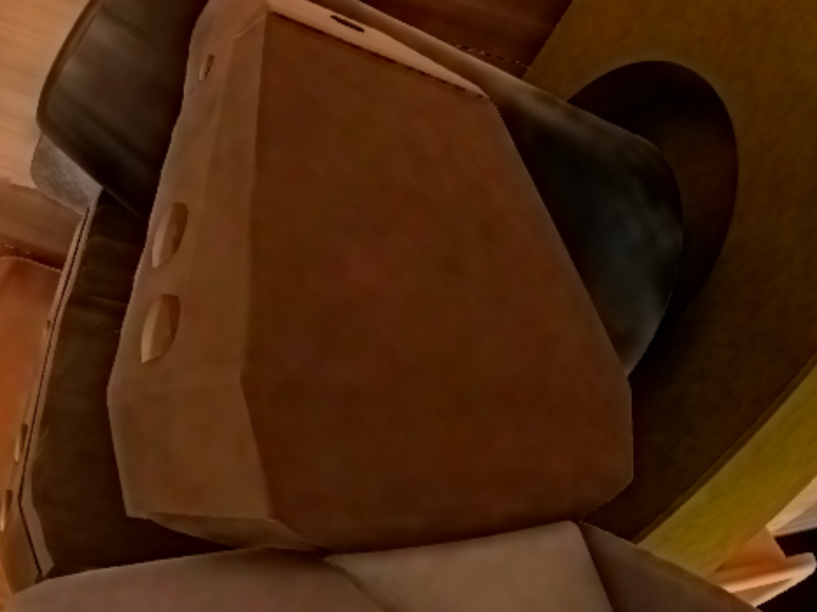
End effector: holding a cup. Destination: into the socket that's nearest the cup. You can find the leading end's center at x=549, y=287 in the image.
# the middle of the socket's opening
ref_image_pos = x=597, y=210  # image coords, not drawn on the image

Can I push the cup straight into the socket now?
Not yet. Tilt the cup's rear end 3° down in the image and 7° toward the camera, pivoting on its leading end. Move the cup 19.8 mm up in the image and 4.9 mm away from the camera. Then guide it straight in.
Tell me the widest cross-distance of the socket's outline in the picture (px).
336 px
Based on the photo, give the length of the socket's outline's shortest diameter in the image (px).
219 px
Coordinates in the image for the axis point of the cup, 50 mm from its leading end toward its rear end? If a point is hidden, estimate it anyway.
x=355, y=181
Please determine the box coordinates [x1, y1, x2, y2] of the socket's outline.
[486, 60, 738, 375]
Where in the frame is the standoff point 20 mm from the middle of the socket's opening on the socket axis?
x=534, y=177
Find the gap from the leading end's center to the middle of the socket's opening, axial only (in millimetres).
6.4 mm
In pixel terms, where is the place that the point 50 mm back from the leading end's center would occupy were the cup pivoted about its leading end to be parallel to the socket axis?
x=356, y=201
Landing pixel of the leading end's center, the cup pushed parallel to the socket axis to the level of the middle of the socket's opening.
x=570, y=295
